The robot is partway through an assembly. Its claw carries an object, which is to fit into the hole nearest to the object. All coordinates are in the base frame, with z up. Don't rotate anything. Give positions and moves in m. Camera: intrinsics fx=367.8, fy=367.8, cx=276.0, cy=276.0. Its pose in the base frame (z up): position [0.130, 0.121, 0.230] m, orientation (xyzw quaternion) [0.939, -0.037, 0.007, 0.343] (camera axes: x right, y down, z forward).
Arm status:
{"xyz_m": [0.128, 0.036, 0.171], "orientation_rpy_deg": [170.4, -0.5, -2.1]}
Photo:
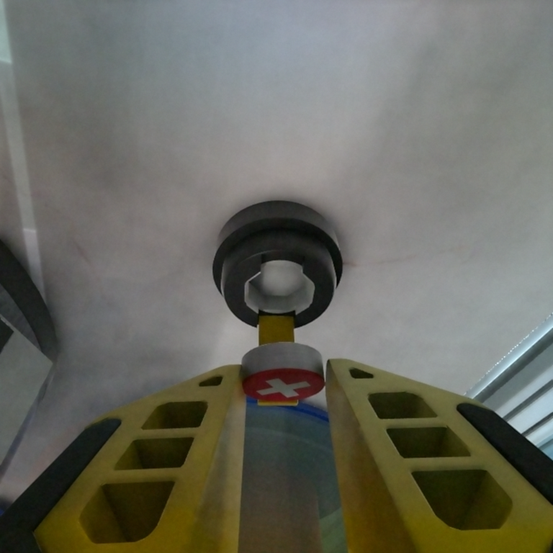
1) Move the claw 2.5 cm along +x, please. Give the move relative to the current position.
[0.025, 0.000, 0.000]

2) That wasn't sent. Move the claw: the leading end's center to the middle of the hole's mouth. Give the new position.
[0.129, 0.026, 0.132]
